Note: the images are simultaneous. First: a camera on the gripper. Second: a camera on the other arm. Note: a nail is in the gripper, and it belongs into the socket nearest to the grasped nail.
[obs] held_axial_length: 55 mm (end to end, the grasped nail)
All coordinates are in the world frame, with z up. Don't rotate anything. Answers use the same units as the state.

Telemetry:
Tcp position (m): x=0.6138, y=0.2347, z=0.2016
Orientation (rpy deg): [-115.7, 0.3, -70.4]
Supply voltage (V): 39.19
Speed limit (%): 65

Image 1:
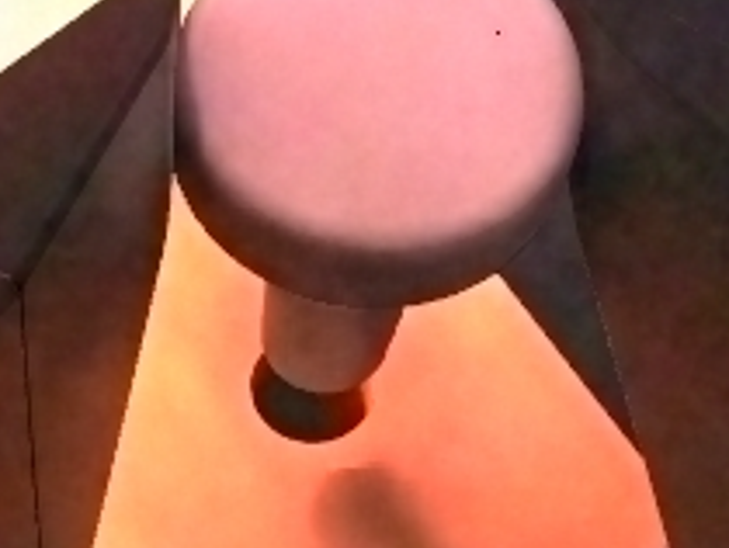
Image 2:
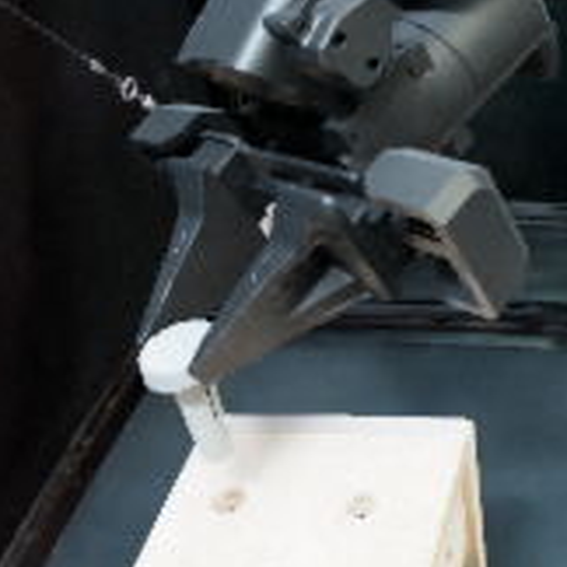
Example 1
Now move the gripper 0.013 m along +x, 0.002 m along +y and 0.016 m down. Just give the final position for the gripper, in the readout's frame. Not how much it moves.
x=0.6268, y=0.2367, z=0.1856

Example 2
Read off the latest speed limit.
65%
